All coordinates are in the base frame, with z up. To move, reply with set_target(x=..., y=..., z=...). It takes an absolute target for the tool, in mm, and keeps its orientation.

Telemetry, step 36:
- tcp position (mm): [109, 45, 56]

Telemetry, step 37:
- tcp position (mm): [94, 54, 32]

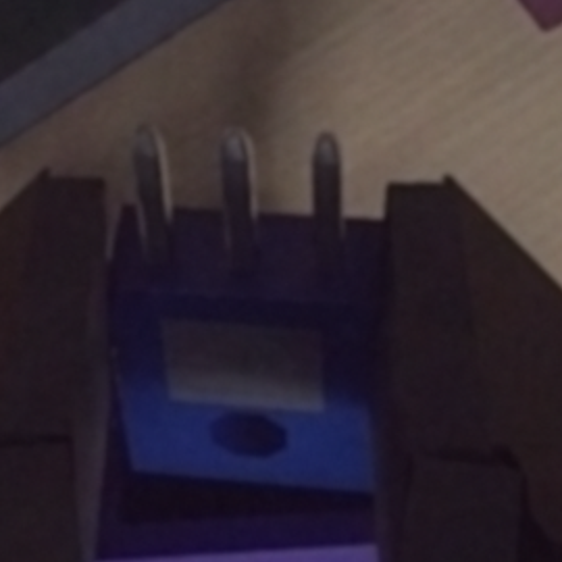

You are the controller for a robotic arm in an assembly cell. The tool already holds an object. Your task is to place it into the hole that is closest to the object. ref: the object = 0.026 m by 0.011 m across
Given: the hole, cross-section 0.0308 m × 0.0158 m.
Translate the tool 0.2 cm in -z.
set_target(x=94, y=54, z=30)
